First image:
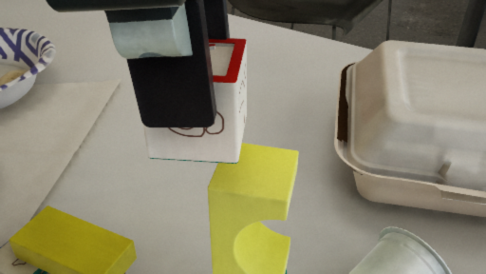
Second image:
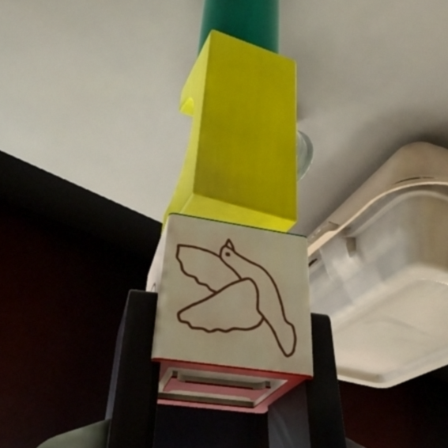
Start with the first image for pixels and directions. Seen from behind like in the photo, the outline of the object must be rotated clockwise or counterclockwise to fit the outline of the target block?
clockwise
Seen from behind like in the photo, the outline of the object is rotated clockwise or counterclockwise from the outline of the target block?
counterclockwise
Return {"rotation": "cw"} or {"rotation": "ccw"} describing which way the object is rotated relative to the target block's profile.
{"rotation": "ccw"}
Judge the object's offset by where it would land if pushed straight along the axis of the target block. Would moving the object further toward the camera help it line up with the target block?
No
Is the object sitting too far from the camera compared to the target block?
No
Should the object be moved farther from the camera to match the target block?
Yes
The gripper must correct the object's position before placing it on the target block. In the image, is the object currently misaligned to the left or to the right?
To the left
